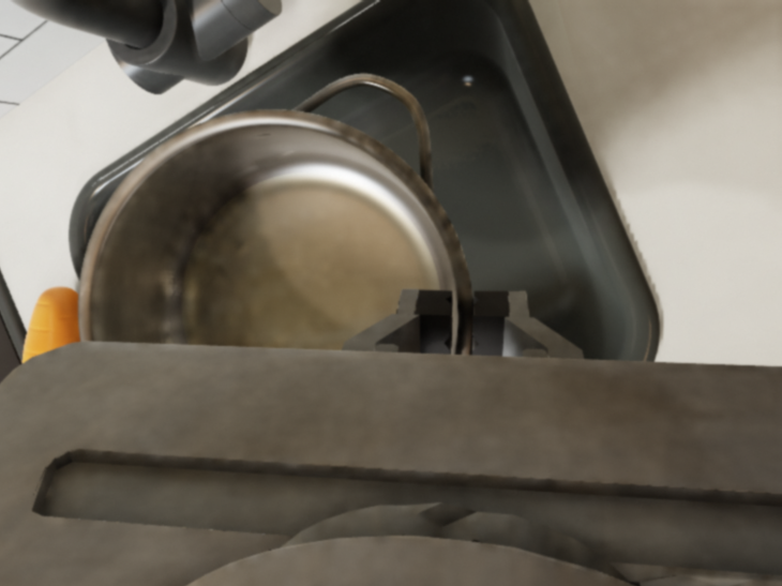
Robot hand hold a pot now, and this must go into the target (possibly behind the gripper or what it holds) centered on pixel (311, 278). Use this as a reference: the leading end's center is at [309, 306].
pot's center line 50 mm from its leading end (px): [268, 317]
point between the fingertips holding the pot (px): [463, 309]
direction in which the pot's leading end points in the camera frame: [0.15, -0.07, 0.99]
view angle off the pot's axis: 14.6°
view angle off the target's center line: 27.9°

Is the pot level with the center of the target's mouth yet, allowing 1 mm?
no
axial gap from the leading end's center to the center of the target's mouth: 33.3 mm
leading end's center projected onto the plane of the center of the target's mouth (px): [345, 293]

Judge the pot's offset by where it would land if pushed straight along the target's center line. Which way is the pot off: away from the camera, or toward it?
toward

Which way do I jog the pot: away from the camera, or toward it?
away

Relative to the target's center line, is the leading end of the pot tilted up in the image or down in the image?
down

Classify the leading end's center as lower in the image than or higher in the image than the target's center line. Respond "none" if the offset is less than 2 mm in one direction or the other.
lower

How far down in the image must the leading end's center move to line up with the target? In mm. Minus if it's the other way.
-10.1

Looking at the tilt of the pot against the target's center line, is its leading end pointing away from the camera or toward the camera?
away

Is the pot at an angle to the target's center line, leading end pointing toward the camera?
no
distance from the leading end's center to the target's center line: 16.5 mm
